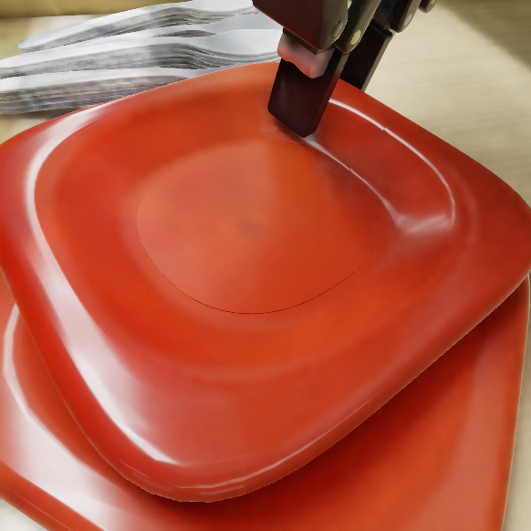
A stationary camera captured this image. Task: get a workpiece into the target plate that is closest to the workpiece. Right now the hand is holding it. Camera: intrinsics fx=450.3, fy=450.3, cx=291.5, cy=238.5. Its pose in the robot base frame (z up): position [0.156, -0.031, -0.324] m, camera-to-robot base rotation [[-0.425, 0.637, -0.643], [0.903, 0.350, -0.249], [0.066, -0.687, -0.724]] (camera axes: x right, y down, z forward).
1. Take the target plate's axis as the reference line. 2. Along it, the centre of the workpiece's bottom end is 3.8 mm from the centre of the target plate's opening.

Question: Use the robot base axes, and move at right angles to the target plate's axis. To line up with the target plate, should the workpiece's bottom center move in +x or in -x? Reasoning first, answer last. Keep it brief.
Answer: Move right ≈ 3.3 mm, along [-0.45, 0.89, 0.00]
Move away from the camera ≈ -25.7 mm, along [-0.89, -0.45, 0.00]
x: 3.3 × -0.45 + -25.7 × -0.89 = 21.4 mm
Final answer: +x

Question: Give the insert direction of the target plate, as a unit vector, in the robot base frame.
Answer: [0.00, 0.00, -1.00]

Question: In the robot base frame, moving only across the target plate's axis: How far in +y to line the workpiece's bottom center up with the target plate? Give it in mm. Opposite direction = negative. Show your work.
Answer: Move right ≈ 3.3 mm, along [-0.45, 0.89, 0.00]
Move away from the camera ≈ -25.7 mm, along [-0.89, -0.45, 0.00]
y: 3.3 × 0.89 + -25.7 × -0.45 = 14.5 mm
Final answer: 14.5

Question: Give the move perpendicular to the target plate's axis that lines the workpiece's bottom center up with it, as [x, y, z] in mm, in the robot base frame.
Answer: [21.5, 14.5, 0.0]

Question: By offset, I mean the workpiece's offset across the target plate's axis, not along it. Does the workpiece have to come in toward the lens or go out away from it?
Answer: in

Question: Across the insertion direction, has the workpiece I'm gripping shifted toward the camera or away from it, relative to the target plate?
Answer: It has shifted away from the camera.

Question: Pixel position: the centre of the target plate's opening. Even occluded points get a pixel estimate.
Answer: (266, 281)

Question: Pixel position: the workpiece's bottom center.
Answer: (258, 216)

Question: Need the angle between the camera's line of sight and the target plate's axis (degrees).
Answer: 38

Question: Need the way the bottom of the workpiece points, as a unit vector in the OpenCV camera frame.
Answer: [-0.06, 0.69, 0.72]

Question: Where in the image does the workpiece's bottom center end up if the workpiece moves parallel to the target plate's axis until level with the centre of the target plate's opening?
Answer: (258, 224)

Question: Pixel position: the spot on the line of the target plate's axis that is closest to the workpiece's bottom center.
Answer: (266, 273)

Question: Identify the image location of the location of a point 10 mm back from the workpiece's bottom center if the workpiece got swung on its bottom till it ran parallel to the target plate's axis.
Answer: (258, 194)
